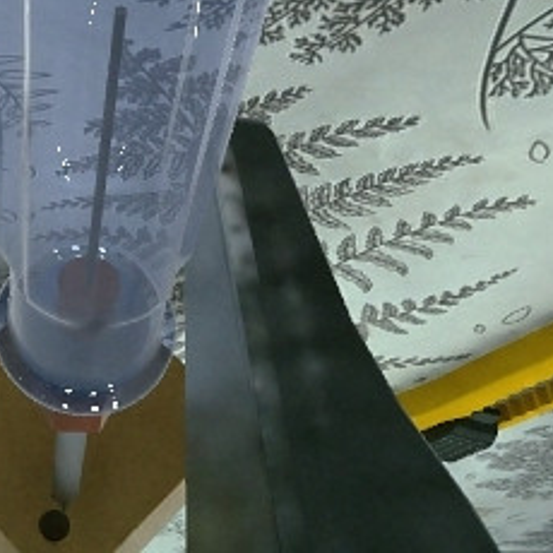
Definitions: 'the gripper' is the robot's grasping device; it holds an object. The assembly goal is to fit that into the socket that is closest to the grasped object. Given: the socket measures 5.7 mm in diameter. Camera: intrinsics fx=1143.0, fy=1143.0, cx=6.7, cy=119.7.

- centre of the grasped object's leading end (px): (63, 503)
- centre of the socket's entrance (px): (54, 525)
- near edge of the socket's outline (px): (51, 541)
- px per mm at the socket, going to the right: 5.5
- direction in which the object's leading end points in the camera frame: [0.01, 0.54, 0.84]
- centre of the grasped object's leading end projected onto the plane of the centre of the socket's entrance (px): (61, 514)
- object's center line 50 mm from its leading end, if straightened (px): (80, 402)
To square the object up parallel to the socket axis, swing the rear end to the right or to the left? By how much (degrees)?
right, 1 deg
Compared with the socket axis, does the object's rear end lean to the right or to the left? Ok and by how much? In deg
left, 1 deg
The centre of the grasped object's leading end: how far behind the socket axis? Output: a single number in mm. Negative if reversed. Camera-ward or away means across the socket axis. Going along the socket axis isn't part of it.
2.3
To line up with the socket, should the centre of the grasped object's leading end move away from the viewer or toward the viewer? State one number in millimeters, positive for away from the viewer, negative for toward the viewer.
-2.3
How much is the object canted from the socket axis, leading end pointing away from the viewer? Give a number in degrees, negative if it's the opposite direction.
2
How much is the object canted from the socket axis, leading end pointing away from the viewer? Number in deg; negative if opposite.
2
